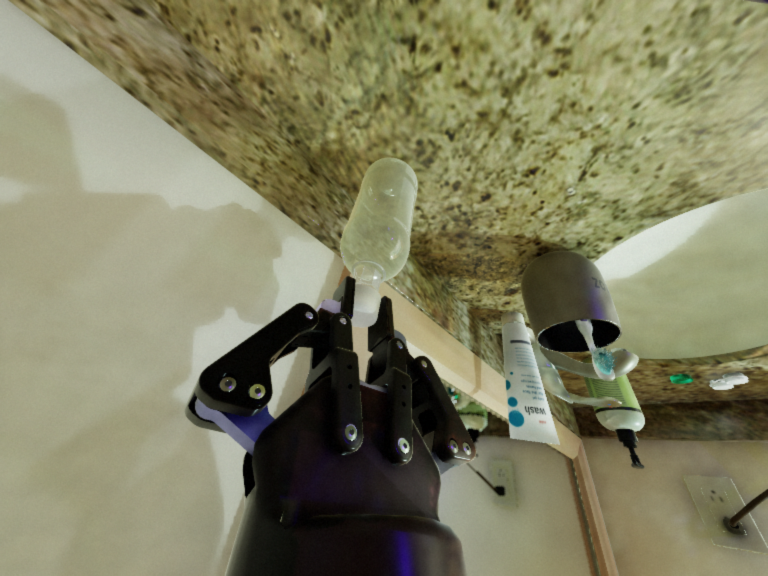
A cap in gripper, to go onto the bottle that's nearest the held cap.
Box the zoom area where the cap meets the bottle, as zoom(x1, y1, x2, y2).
zoom(310, 240, 410, 340)
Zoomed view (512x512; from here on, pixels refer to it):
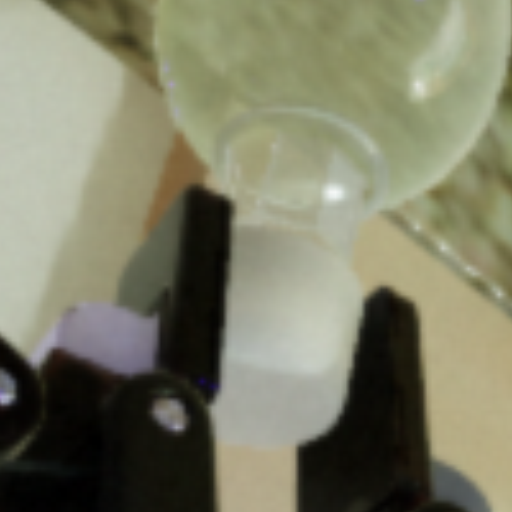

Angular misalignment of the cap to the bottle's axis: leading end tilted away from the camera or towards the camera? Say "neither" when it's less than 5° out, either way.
neither

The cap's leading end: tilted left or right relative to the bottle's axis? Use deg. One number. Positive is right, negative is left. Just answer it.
-1.0

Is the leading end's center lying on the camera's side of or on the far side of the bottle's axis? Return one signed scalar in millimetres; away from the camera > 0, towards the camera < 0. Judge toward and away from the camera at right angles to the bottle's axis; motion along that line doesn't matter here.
-3.3

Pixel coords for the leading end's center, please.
[267, 287]

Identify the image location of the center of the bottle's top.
[277, 260]

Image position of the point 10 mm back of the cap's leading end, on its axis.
[253, 345]

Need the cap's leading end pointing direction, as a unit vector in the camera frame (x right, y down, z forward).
[0.13, -0.77, 0.62]

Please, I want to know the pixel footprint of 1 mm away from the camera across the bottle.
4.0

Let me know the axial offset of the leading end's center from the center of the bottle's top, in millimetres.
7.6

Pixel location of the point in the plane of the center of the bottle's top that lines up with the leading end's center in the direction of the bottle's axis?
[277, 246]

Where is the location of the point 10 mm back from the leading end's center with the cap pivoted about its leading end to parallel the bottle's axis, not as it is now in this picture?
[252, 345]

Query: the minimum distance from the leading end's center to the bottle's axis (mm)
3.4
